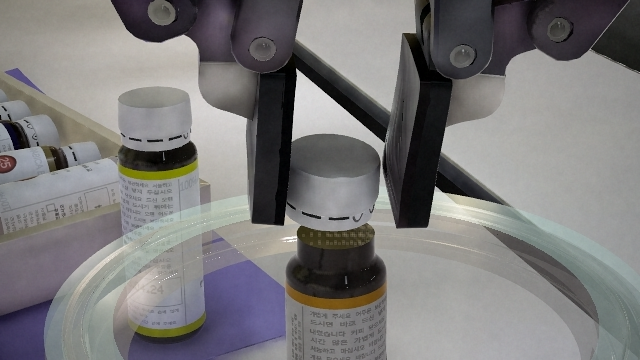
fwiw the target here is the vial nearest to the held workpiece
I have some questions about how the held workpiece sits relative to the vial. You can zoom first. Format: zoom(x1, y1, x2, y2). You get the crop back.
zoom(230, 100, 410, 280)
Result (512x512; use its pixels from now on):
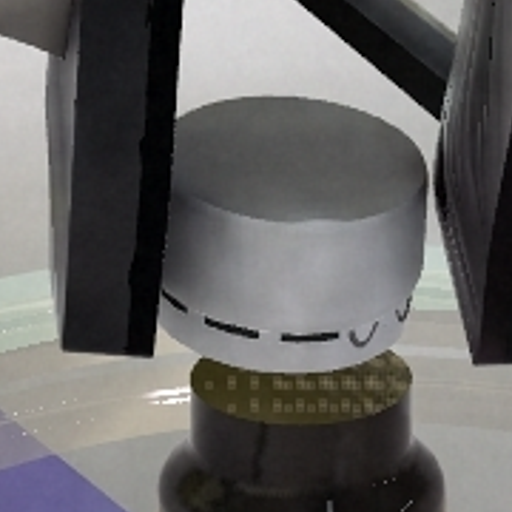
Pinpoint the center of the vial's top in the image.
(300, 376)
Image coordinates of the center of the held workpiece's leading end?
(278, 305)
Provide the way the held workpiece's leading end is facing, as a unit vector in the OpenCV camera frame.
[-0.08, 0.87, 0.49]
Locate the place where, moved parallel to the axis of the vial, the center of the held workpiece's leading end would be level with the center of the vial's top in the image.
(278, 406)
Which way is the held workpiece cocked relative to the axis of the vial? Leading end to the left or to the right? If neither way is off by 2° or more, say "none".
left
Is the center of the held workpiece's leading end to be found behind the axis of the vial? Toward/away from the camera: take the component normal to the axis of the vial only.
no
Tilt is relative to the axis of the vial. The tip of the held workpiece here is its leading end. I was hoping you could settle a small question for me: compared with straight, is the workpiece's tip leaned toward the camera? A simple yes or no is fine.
No
